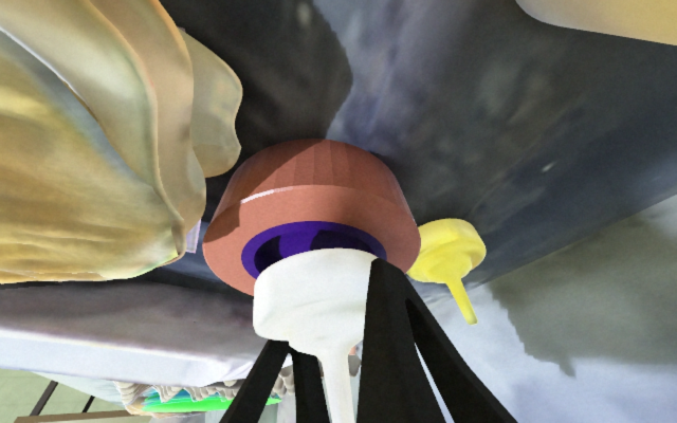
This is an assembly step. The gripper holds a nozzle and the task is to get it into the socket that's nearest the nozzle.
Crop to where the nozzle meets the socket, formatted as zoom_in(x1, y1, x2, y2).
zoom_in(230, 103, 550, 423)
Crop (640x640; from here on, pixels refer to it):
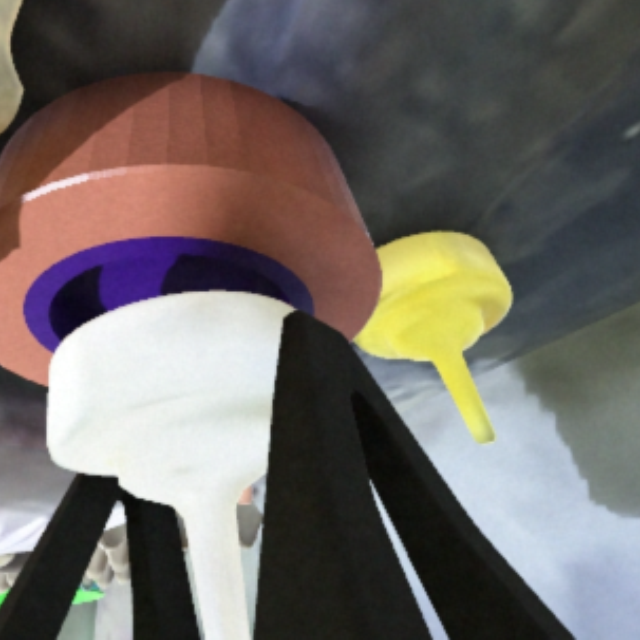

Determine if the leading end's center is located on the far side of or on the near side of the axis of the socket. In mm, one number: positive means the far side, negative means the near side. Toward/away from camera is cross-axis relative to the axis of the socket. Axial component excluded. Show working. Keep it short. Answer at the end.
Leading end at (187, 354), socket at (175, 326)
Gap along the axis ≈ 9.5 mm
Pushed straight in, it lands at (186, 316)
Its miss has a component of 9.5 px to the near side
Scale that way ≈ 2.17 px/mm
Offset = 9.5 / 2.17 = 4.4 mm
Answer: -4.4

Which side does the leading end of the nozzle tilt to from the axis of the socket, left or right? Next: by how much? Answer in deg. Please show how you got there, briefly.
Leading end at (187, 354)
30 mm back along its center line: (211, 518)
If it were straight, that would be at (191, 520)
The difference has a component of 20.3 px right
At about 5.79 px/mm, that's 20.3 / 5.79 = 3.5 mm
Its tail end leans asin(3.5 / 30) = 7° that way, so its leading end points left
Answer: 7 deg left

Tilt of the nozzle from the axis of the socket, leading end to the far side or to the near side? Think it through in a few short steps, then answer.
Leading end at (187, 354)
30 mm back along its center line: (211, 518)
If it were straight, that would be at (191, 520)
The difference has a component of 1.9 px to the far side
At about 1.07 px/mm, that's 1.9 / 1.07 = 1.8 mm
Its tail end leans asin(1.8 / 30) = 3° that way, so its leading end points to the near side
Answer: near side
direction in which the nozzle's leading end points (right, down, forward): [-0.18, -0.75, 0.63]
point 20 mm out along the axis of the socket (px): (175, 411)
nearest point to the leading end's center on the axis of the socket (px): (175, 364)
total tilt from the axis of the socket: 8 deg
